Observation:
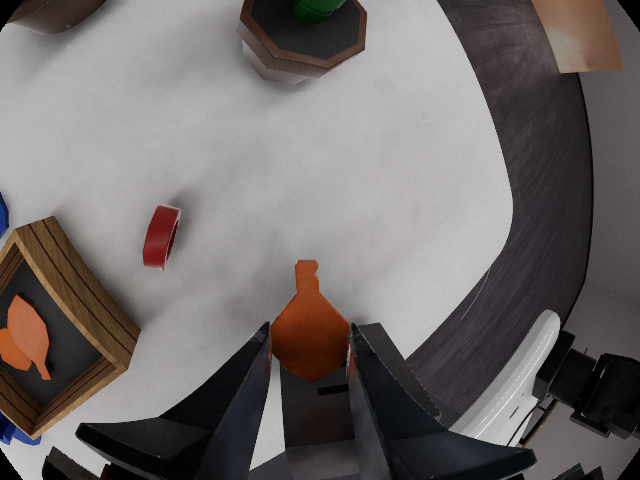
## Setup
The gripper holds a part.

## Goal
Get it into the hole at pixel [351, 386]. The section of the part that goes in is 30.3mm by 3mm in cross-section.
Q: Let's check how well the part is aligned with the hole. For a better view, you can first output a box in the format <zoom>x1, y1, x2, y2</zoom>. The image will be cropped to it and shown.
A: <zoom>200, 240, 410, 450</zoom>
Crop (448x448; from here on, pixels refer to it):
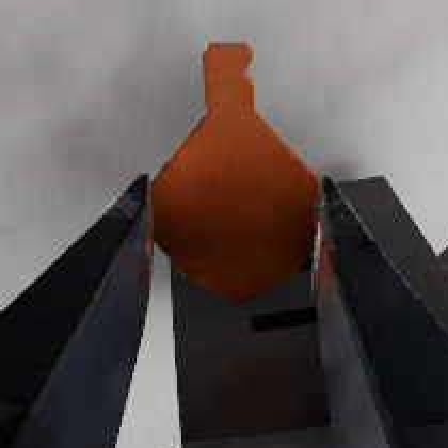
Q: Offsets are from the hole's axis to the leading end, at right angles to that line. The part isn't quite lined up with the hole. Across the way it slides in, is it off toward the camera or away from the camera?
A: toward
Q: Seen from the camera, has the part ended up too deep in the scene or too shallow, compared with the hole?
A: Too shallow
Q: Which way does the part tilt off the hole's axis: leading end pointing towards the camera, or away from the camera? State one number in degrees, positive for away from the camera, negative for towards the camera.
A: 1
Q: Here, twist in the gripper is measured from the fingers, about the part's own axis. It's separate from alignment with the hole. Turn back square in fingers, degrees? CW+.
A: +2°
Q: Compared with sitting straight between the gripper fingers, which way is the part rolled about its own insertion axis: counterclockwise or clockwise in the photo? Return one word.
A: counterclockwise
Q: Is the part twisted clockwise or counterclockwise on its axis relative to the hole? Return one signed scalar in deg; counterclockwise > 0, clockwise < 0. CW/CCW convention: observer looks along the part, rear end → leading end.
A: -8
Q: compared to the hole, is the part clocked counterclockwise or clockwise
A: clockwise
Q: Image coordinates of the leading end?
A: [240, 301]
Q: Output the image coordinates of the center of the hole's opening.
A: [323, 313]
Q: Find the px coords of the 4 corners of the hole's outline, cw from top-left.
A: [248, 316], [389, 292], [396, 306], [252, 332]
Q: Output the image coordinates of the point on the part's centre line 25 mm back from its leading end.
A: [235, 209]
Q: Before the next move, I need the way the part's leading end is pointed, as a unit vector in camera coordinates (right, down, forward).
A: [0.03, 0.96, 0.27]
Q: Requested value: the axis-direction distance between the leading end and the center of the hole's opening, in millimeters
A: 6.6
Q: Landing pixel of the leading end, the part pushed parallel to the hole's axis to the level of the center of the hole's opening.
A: [242, 321]
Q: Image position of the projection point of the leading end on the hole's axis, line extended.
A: [324, 292]
